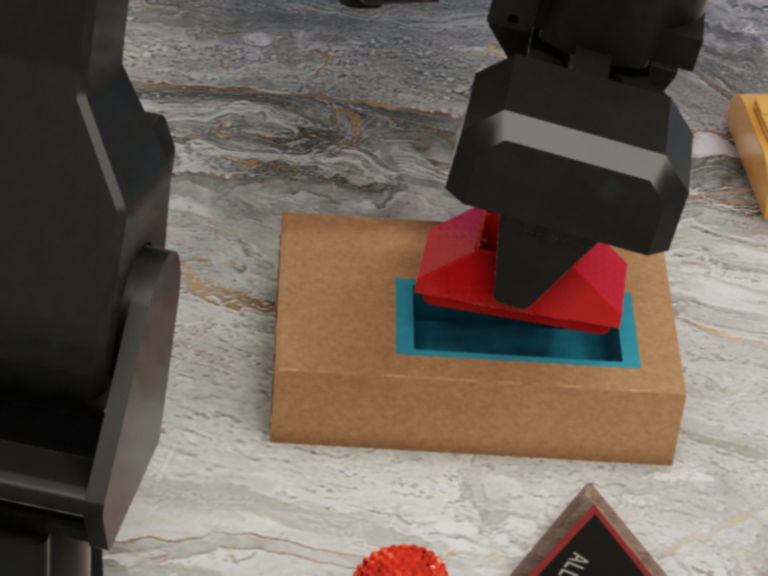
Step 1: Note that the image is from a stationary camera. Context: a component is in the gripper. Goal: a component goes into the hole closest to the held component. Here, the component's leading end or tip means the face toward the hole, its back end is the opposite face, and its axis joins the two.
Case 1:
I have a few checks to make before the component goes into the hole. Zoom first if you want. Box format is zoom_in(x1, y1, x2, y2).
zoom_in(300, 160, 670, 530)
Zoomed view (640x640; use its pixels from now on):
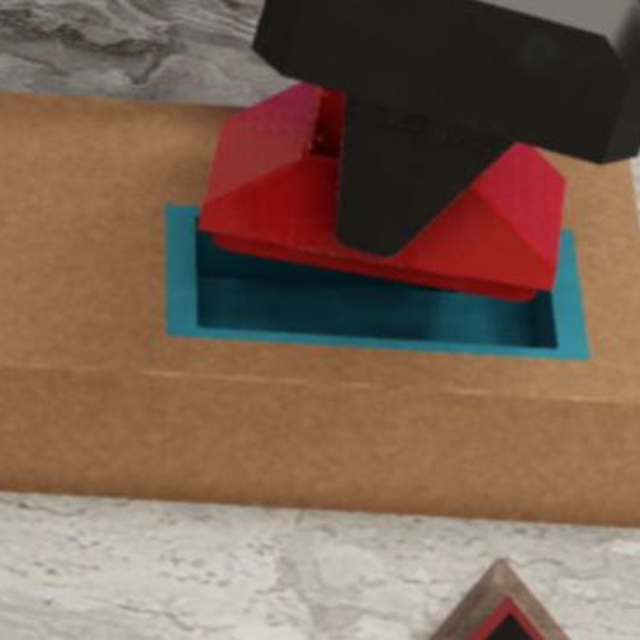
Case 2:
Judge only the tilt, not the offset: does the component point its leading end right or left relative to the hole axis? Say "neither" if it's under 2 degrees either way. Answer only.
neither
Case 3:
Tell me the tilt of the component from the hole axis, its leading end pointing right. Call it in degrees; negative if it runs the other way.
-1
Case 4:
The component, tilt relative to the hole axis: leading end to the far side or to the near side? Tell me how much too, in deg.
near side, 5 degrees
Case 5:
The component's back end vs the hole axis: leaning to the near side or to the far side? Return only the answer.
far side
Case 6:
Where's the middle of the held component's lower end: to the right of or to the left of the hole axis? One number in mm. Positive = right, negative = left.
-0.3
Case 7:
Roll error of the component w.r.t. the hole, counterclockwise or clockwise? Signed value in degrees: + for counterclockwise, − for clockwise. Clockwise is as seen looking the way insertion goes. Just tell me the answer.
-9
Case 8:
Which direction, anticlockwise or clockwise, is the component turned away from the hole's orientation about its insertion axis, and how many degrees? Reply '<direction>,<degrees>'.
clockwise,9
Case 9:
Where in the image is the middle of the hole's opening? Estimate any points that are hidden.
(373,281)
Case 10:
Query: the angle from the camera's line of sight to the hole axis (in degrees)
52 degrees
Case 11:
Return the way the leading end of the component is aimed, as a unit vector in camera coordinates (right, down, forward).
[-0.12, 0.84, 0.53]
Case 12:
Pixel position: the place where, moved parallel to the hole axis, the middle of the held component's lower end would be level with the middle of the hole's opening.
(372,281)
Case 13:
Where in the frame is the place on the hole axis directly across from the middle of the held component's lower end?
(380,239)
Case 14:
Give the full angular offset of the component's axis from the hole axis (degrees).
6 degrees
